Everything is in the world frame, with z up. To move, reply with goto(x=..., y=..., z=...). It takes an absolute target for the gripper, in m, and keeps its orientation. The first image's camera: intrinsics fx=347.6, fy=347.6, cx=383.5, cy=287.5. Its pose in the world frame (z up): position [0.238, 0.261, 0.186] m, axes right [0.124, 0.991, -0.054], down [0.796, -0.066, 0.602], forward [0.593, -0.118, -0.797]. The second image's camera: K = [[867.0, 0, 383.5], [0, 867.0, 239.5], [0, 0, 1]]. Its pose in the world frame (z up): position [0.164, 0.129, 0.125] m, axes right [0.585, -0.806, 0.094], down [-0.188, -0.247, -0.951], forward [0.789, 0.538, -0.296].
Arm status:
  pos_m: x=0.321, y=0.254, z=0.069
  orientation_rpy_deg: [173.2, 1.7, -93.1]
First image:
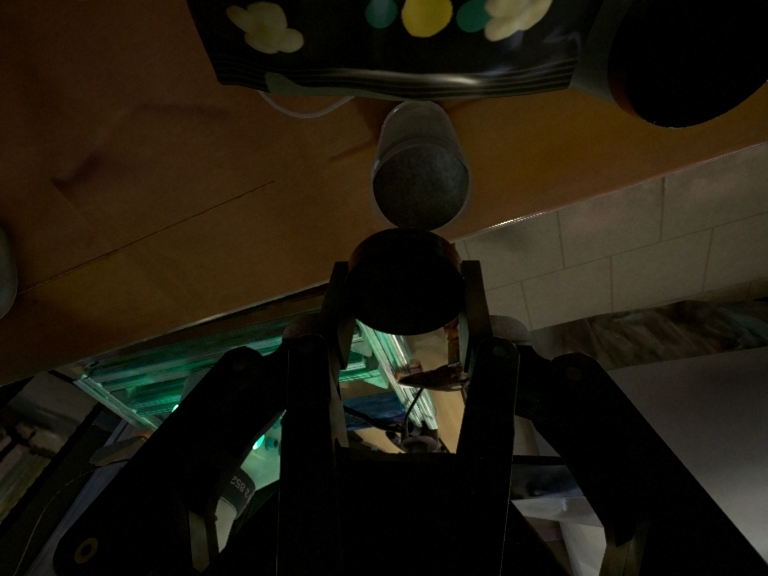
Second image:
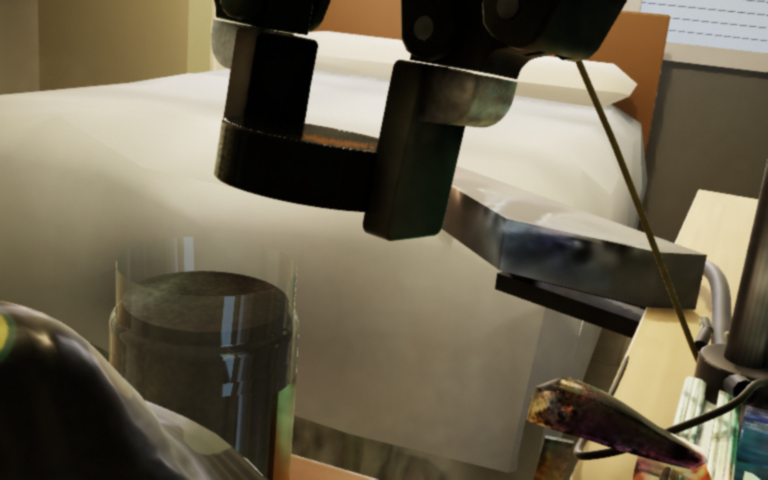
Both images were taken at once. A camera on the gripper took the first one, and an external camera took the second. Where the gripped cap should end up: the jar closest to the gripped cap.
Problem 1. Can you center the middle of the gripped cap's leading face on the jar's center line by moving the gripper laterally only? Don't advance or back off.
goto(x=0.298, y=0.262, z=0.069)

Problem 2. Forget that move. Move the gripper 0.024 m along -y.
goto(x=0.321, y=0.230, z=0.069)
